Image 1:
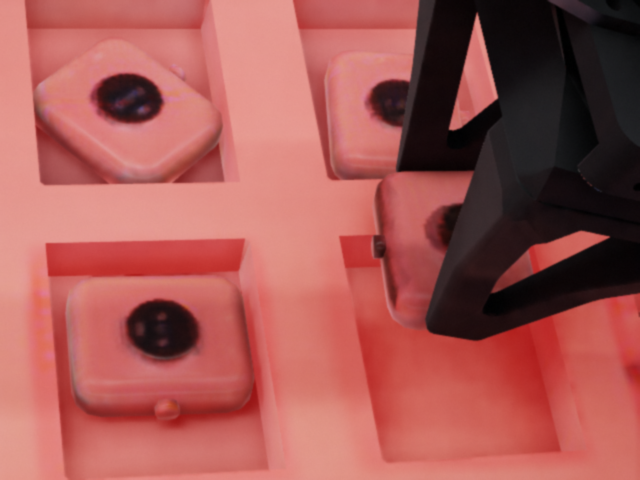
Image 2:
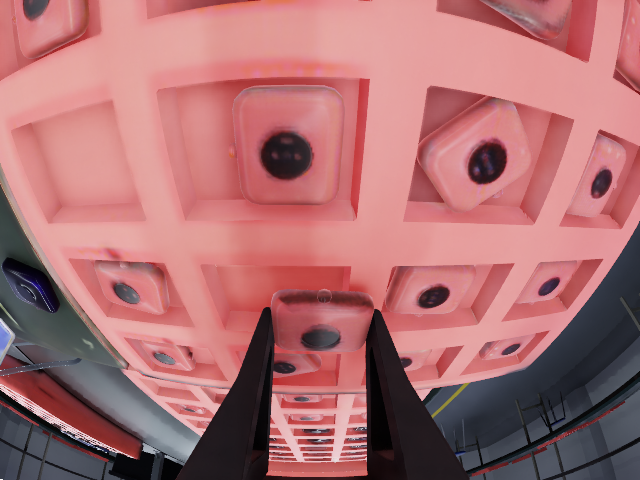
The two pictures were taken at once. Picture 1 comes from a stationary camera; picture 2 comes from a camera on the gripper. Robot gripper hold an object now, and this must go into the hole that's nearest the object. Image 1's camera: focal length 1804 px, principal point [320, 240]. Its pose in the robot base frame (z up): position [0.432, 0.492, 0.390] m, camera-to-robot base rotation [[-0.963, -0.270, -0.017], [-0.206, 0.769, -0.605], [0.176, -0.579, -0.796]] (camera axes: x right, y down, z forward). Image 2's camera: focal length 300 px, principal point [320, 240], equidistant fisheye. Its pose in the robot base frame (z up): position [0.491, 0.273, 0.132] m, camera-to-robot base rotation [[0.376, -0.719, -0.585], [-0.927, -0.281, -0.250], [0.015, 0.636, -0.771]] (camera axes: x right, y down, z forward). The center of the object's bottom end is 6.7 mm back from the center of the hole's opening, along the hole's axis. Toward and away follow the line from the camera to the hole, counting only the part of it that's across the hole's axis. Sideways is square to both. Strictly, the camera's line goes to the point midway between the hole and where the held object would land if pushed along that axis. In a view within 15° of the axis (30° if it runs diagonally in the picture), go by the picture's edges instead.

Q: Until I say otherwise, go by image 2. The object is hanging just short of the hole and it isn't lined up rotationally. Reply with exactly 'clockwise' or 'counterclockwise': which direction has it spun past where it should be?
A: clockwise
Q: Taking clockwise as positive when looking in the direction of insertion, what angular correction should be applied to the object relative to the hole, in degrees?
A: -3°
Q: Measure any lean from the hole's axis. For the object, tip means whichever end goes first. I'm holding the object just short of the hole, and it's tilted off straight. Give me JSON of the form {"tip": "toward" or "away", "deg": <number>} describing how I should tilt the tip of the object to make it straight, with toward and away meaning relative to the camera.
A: {"tip": "toward", "deg": 3}
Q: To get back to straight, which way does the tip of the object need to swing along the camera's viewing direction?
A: Toward the camera
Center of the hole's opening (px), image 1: [459, 340]
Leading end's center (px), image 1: [450, 257]
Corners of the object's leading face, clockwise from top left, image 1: [368, 188], [507, 186], [536, 330], [390, 334]
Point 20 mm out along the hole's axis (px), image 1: [481, 292]
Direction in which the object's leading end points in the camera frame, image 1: [-0.12, 0.57, 0.81]
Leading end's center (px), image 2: [320, 316]
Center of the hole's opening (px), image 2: [278, 303]
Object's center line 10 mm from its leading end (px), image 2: [321, 334]
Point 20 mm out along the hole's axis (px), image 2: [275, 341]
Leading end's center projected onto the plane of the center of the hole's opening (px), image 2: [320, 303]
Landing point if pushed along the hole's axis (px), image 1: [444, 273]
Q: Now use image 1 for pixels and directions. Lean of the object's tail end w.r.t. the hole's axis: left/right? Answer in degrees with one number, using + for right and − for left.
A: -3
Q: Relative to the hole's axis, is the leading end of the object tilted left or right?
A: Right
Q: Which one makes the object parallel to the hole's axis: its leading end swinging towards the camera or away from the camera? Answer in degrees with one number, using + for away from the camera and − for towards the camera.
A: -2
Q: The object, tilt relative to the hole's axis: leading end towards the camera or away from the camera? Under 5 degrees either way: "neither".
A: neither
